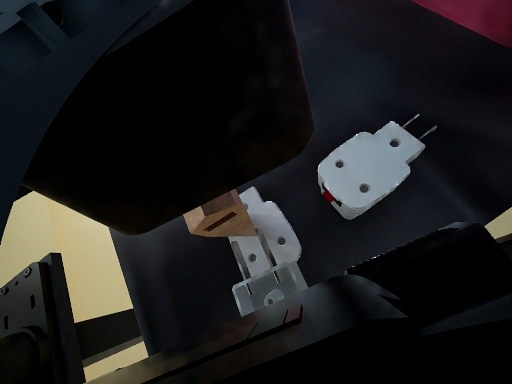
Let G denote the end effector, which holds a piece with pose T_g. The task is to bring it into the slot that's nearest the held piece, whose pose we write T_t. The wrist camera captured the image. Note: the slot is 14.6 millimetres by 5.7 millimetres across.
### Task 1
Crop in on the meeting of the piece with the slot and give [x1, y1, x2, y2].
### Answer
[160, 160, 330, 330]
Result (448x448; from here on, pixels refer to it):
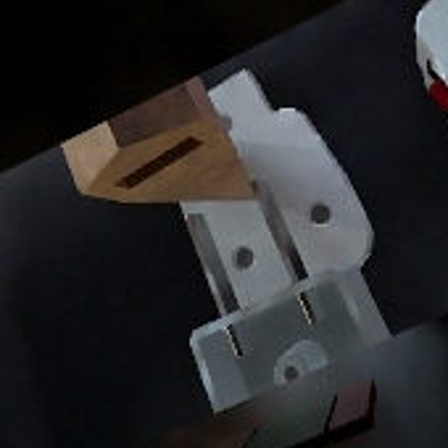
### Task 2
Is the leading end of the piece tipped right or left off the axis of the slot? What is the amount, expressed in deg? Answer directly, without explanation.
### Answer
right, 4°
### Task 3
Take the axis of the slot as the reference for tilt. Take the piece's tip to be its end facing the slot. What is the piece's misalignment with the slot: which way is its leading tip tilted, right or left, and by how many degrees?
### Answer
Right, 4 degrees
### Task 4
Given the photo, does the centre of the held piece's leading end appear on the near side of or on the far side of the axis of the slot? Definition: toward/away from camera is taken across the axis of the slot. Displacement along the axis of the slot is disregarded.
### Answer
far side
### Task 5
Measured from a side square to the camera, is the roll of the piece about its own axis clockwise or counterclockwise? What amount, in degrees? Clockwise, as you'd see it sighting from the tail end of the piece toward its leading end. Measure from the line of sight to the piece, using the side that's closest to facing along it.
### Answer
counterclockwise, 23°
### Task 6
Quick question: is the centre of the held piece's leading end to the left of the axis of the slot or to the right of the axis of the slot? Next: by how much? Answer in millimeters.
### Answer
right, 7.1 mm
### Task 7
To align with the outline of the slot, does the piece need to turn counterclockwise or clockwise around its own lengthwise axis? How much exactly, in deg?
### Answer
clockwise, 7°
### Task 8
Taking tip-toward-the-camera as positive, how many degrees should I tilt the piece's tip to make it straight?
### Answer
-4 degrees
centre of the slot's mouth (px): (159, 163)
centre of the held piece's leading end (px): (225, 198)
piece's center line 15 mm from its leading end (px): (262, 288)
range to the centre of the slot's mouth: 9.1 cm
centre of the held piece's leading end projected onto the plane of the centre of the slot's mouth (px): (203, 153)
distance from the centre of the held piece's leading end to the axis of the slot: 8.6 mm
